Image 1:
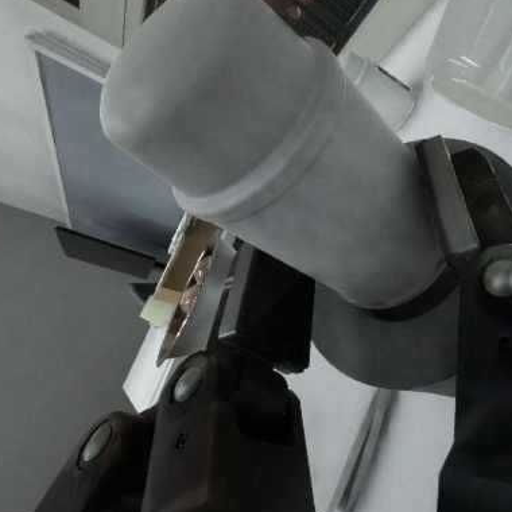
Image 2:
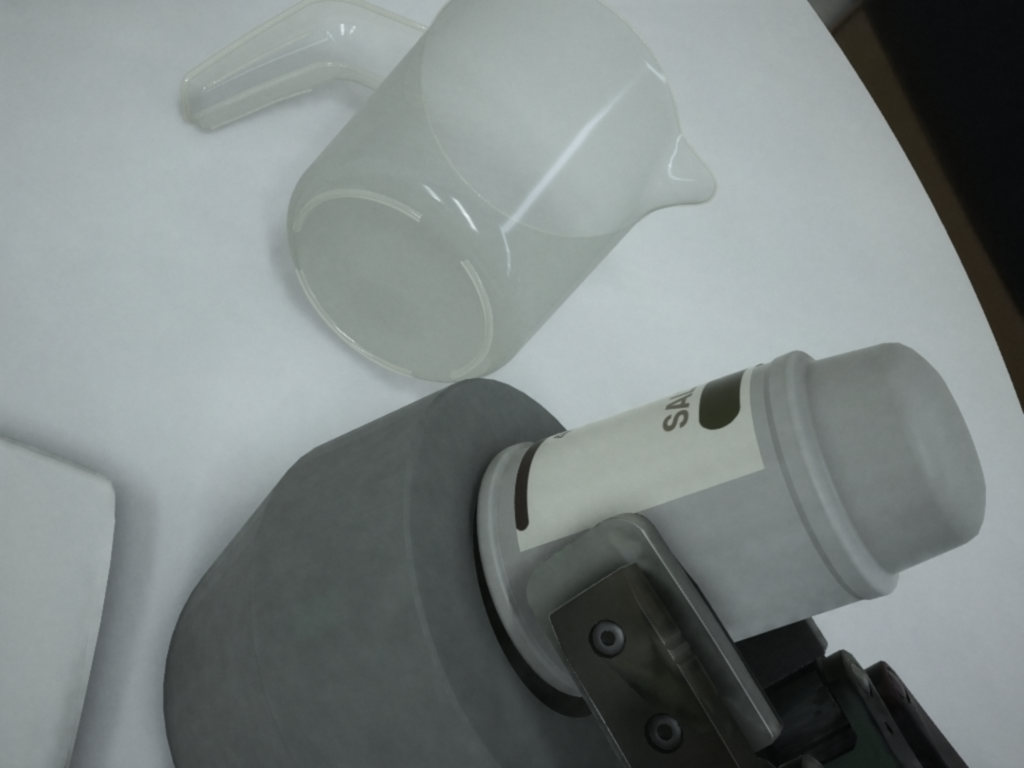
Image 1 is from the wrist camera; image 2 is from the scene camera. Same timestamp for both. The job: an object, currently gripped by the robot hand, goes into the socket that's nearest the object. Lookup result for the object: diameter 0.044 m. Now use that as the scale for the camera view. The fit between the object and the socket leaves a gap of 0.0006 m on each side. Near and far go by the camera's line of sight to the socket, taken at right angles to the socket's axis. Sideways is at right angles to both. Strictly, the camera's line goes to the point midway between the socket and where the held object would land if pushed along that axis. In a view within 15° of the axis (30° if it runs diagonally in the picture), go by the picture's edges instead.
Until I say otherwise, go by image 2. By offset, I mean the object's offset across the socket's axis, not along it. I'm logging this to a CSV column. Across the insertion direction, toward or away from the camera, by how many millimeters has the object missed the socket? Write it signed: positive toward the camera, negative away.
2
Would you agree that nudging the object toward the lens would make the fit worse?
Yes
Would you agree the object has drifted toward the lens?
Yes
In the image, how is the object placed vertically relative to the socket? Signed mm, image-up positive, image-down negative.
+3 mm
